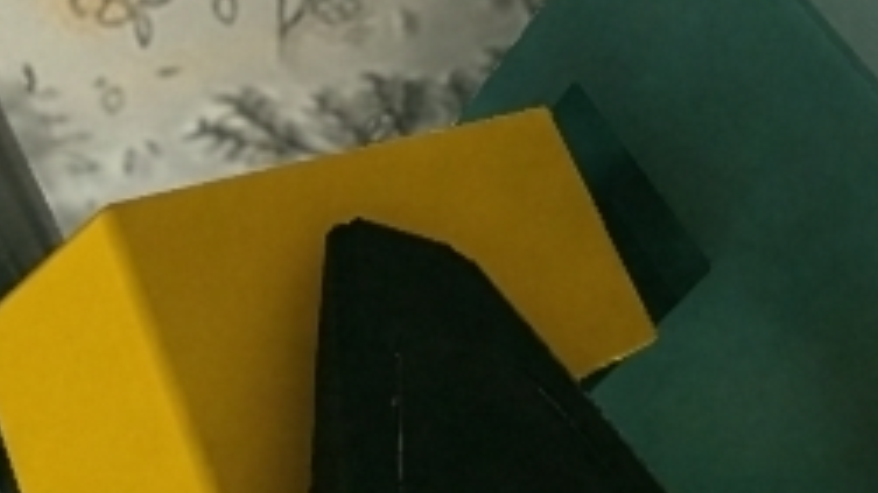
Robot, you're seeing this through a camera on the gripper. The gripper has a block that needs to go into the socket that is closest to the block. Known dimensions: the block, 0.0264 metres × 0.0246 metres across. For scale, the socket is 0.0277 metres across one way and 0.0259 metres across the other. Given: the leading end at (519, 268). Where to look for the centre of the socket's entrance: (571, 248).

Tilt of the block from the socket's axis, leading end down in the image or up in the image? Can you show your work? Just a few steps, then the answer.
Leading end at (519, 268)
50 mm back along its center line: (81, 422)
If it were straight, that would be at (67, 371)
The difference has a component of 52.6 px down in the image
At about 13.6 px/mm, that's 52.6 / 13.6 = 3.9 mm
Its back end leans asin(3.9 / 50) = 4° that way, so its leading end points up in the image
Answer: up
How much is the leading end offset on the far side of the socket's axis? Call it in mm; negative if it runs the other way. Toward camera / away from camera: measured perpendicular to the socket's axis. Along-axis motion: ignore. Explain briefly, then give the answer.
Leading end at (519, 268), socket at (571, 248)
Gap along the axis ≈ 13.3 mm
Pushed straight in, it lands at (602, 249)
Its miss has a component of 30.1 px closer to the camera
Scale that way ≈ 6.83 px/mm
Offset = 30.1 / 6.83 = 4.4 mm
Answer: -4.4
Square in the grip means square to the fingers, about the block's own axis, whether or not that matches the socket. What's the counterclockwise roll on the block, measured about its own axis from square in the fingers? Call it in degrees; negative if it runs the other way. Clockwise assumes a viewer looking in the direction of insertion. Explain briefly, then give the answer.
Across its leading end, its midline runs from (469, 160) to (571, 382)
Square in the fingers, that would run from (465, 162) to (575, 380)
So it's rolled about 3° clockwise
Answer: -3
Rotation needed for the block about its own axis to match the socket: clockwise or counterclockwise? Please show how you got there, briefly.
Across its leading end, its midline runs from (469, 160) to (571, 382)
Matched to the socket, that would run from (452, 176) to (591, 367)
So it's rolled about 15° clockwise
Answer: counterclockwise
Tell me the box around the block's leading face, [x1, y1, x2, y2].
[396, 103, 664, 421]
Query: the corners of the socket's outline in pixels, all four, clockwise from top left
(575, 78), (713, 267), (567, 415), (452, 232)
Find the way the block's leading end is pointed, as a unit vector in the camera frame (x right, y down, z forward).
[0.67, -0.10, 0.73]
